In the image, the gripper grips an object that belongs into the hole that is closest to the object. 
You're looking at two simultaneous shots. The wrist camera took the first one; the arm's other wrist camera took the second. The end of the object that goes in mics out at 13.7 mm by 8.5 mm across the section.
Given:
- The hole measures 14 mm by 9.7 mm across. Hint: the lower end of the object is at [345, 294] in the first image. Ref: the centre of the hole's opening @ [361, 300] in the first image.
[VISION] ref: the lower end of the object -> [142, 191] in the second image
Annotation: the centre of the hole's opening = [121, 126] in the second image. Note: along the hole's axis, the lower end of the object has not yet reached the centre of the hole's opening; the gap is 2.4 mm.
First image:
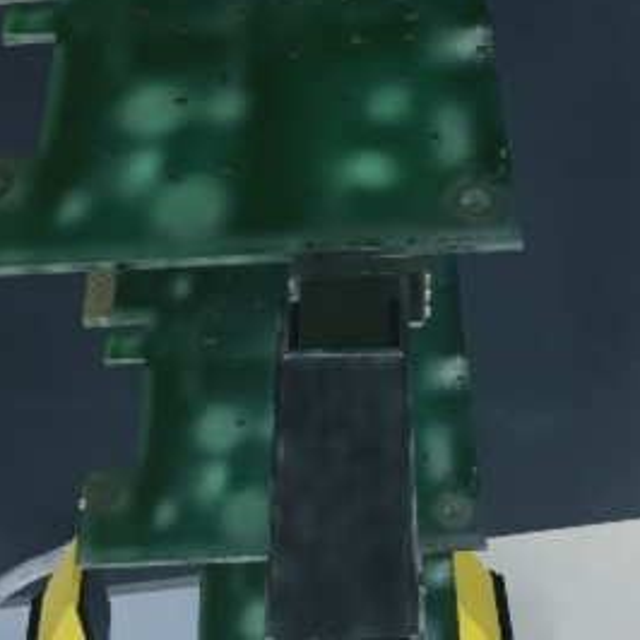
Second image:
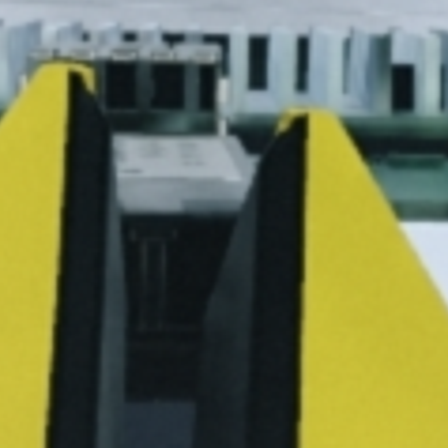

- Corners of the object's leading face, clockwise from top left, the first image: [278, 272], [408, 269], [409, 316], [284, 319]
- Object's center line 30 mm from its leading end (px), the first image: [343, 556]
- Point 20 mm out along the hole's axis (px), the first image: [369, 461]
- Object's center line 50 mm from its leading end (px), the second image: [151, 277]
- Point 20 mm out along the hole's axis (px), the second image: [111, 142]
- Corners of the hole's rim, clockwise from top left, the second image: [28, 58], [218, 62], [215, 195], [25, 190]
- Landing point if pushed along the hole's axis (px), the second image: [143, 189]
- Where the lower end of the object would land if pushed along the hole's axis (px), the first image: [344, 276]
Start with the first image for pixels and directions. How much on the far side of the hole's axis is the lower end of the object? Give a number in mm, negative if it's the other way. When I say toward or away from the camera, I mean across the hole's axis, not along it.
-4.5
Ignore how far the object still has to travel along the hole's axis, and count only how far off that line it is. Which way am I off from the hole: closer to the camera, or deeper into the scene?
Closer to the camera.
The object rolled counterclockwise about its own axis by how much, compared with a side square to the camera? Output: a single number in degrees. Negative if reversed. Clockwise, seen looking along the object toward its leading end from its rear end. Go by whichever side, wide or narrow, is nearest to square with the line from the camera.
3
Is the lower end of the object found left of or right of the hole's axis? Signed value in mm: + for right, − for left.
-1.7
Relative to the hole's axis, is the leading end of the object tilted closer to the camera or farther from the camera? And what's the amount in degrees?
Farther, 1°
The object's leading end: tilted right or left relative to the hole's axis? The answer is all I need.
Right
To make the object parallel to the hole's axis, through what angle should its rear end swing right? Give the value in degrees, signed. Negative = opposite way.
2
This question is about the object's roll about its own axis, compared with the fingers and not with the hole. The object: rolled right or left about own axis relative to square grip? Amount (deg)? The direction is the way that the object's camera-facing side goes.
Left, 5°
